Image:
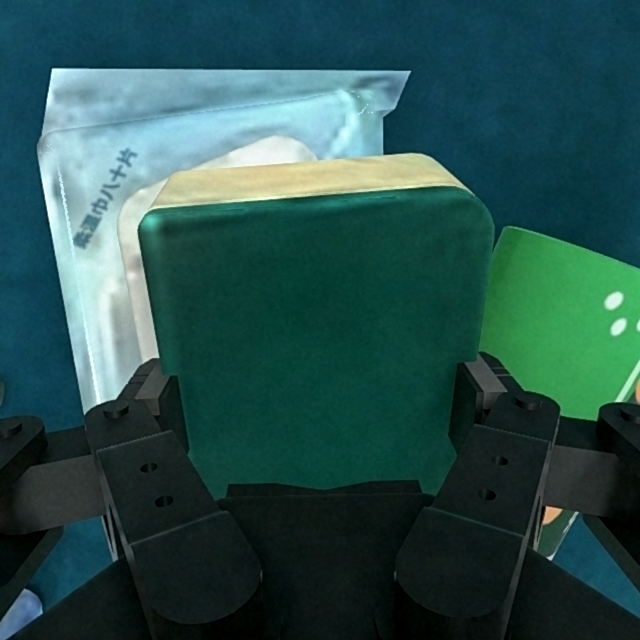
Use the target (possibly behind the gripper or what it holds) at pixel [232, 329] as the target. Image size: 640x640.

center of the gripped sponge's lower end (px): [312, 336]
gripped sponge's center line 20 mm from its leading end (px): [317, 373]
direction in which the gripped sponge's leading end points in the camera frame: [-0.07, -0.48, 0.87]
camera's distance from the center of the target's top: 18.7 cm
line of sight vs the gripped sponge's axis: 31°
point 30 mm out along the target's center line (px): [220, 357]
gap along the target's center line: 18.5 mm
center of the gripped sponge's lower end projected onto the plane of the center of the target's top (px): [310, 321]

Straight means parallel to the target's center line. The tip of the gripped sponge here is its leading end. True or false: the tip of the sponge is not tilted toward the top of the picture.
False

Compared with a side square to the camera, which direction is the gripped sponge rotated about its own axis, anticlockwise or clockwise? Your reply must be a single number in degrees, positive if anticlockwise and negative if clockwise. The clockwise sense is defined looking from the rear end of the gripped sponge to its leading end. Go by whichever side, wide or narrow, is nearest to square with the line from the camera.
-5

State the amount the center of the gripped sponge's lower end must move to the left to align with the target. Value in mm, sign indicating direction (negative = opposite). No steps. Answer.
26.4

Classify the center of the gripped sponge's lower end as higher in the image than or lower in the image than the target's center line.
higher

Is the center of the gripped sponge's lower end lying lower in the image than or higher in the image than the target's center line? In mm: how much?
2.4 mm higher

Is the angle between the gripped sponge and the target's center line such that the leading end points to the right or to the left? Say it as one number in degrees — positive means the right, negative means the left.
-1
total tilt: 15°
